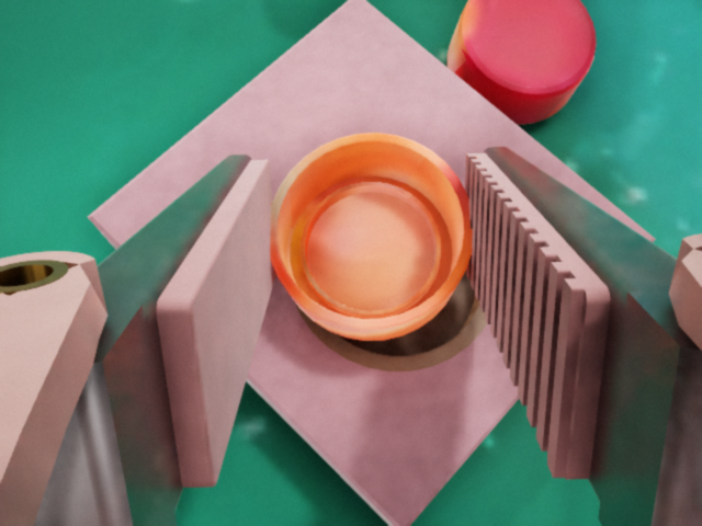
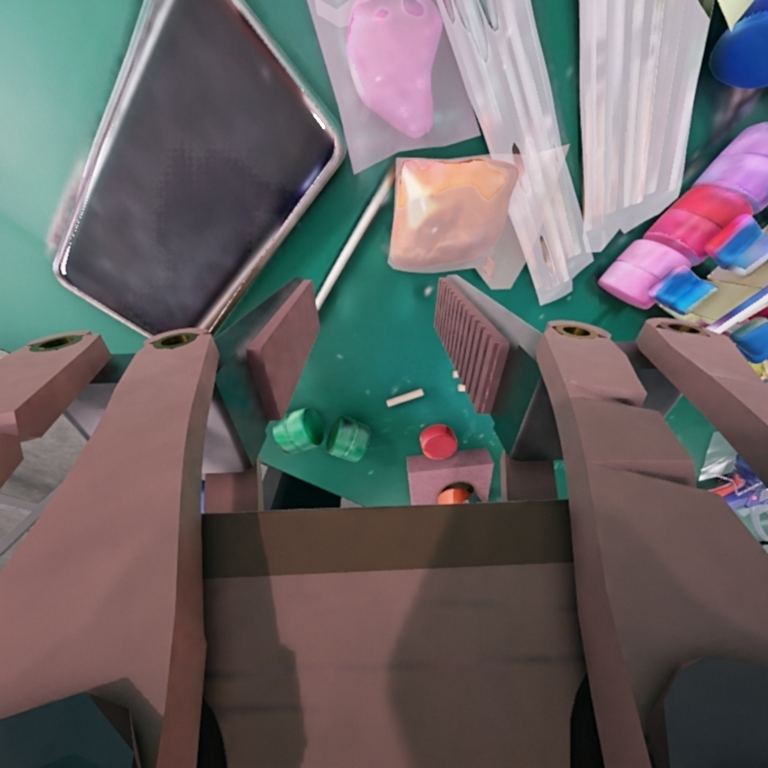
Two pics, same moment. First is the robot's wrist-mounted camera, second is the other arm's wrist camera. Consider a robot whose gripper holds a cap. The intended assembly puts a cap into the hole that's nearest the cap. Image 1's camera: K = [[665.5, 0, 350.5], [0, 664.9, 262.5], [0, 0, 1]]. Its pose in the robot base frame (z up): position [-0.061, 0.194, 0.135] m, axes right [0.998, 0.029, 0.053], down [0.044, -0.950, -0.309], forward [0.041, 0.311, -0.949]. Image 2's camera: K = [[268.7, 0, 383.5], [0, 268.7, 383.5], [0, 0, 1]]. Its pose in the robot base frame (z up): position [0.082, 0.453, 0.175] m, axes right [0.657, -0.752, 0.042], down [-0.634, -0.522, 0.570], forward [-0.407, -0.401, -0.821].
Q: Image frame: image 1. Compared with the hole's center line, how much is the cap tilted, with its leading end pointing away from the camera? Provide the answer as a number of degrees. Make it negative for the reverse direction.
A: 2
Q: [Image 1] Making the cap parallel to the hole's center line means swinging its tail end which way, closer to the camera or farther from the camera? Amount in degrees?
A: 2° farther
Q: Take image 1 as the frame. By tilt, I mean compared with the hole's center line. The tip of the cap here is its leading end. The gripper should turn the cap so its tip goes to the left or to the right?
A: So the tip goes to the left.
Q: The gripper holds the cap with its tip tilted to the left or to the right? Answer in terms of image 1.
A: The tip is tilted to the right.
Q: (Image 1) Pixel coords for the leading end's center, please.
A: (370,253)
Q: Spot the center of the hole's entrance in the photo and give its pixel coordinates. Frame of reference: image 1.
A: (395,263)
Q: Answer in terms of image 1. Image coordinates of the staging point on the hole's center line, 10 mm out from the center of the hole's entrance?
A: (402,245)
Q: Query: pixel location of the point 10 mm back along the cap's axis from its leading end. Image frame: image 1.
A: (372,234)
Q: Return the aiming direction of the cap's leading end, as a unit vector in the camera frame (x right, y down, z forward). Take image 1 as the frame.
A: [0.00, 0.30, 0.95]
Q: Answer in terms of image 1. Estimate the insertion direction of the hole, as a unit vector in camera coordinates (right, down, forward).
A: [-0.05, 0.31, 0.95]
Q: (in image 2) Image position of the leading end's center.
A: (454,497)
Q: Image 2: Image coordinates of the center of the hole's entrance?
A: (457,492)
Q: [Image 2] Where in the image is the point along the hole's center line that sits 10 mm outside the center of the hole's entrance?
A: (460,501)
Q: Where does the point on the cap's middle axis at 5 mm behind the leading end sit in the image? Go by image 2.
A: (455,501)
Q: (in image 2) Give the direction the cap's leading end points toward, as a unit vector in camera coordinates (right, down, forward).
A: [-0.02, -0.61, 0.79]
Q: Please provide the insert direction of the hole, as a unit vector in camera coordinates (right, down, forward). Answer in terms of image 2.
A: [-0.04, -0.57, 0.82]
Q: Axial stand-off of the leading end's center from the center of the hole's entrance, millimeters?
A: 2.9 mm
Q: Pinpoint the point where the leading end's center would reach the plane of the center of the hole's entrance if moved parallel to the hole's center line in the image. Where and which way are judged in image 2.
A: (453,494)
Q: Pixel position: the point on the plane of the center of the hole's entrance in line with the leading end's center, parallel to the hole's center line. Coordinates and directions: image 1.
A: (369,258)
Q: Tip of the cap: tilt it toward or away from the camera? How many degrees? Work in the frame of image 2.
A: Away, 2°
